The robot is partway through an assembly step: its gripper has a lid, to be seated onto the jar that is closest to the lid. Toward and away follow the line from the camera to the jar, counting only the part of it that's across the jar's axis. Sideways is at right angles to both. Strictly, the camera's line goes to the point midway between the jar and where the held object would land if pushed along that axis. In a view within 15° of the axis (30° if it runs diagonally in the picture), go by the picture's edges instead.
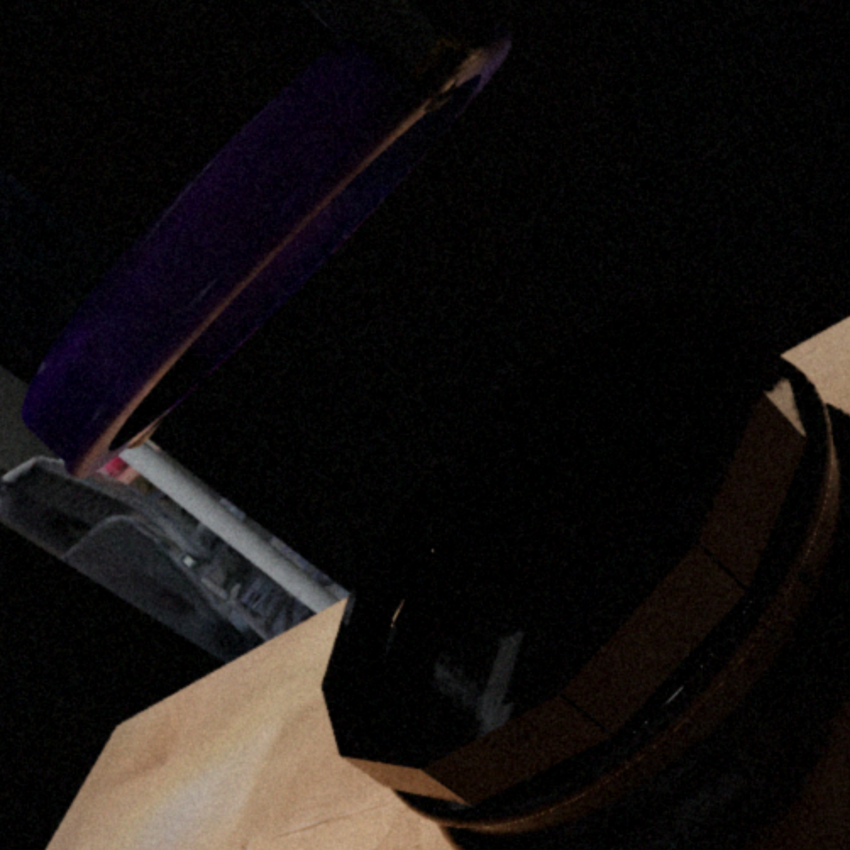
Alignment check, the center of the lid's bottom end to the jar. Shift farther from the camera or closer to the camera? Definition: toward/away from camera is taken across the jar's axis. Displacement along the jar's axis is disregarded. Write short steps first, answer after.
Leading end at [294, 269], jar at [512, 513]
Gap along the axis ≈ 31.1 mm
Pushed straight on, it lands at [484, 443]
Its miss has a component of 66.8 px farther from the camera
Scale that way ≈ 3.22 px/mm
Offset = 66.8 / 3.22 = 20.7 mm
=> closer
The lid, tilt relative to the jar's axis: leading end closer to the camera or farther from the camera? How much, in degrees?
9 deg closer
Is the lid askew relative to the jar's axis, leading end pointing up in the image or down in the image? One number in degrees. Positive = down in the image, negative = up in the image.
+4
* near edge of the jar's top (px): [628, 627]
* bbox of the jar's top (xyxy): [323, 300, 762, 765]
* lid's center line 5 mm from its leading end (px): [262, 236]
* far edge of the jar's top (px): [446, 448]
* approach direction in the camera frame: [0.71, 0.60, 0.36]
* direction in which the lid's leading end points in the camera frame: [0.69, 0.69, 0.22]
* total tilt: 10 deg
